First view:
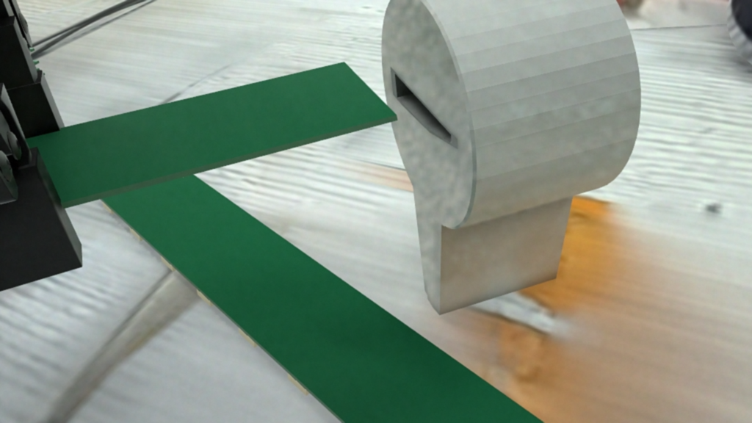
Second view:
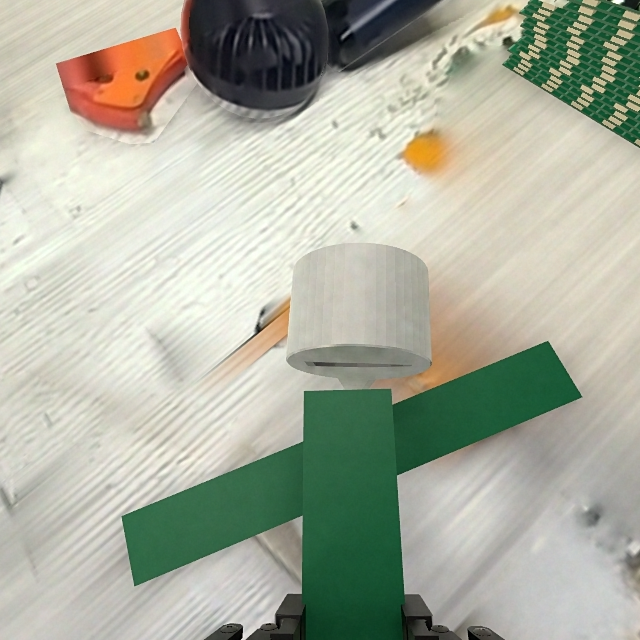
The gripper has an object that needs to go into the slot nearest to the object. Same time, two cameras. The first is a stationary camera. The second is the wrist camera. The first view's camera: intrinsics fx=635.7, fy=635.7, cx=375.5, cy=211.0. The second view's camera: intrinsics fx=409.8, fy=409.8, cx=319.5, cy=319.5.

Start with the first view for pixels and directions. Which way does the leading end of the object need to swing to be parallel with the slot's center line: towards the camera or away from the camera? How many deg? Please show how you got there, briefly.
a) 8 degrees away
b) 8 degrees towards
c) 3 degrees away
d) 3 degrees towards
Leading end at (370, 92)
50 mm back along its center line: (137, 150)
If it were straight, that would be at (137, 145)
The difference has a component of 1.6 px towards the camera
At about 0.6 px/mm, that's 1.6 / 0.6 = 2.7 mm
Its rear end leans asin(2.7 / 50) = 3° that way, so its leading end points away from the camera
Final answer: d
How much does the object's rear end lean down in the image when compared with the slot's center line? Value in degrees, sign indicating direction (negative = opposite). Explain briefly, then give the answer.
Leading end at (370, 92)
50 mm back along its center line: (137, 150)
If it were straight, that would be at (137, 145)
The difference has a component of 4.9 px down in the image
At about 5.06 px/mm, that's 4.9 / 5.06 = 1.0 mm
Its rear end leans asin(1.0 / 50) = 1° that way, so its leading end points up in the image
Final answer: +1
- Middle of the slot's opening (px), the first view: (421, 113)
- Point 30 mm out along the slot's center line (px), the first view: (291, 145)
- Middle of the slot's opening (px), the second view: (357, 365)
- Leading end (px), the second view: (347, 389)
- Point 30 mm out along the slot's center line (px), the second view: (355, 449)
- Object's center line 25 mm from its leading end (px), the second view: (349, 464)
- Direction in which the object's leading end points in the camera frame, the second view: [0.00, -0.94, 0.34]
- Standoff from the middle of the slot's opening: 10.4 mm
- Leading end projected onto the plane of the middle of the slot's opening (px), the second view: (348, 361)
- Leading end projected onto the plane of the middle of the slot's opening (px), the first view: (414, 82)
